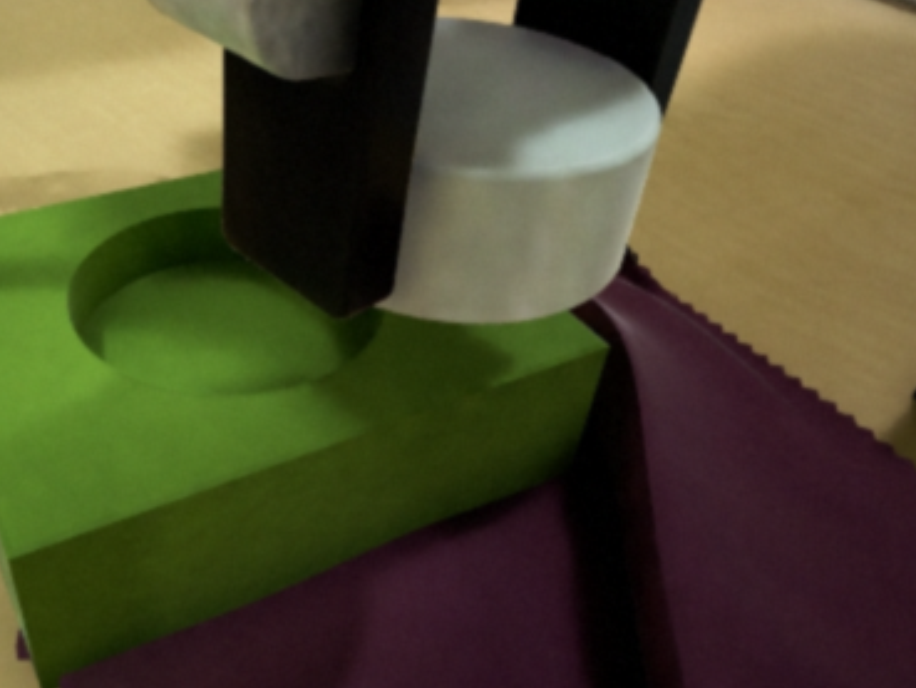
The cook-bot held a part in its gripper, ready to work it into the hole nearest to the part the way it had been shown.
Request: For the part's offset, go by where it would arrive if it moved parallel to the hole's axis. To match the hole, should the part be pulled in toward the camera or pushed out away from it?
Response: Pushed out
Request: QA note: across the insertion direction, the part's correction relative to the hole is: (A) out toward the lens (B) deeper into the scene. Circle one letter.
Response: B
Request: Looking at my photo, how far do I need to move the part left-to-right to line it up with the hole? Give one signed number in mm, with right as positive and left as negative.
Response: -29.2 mm
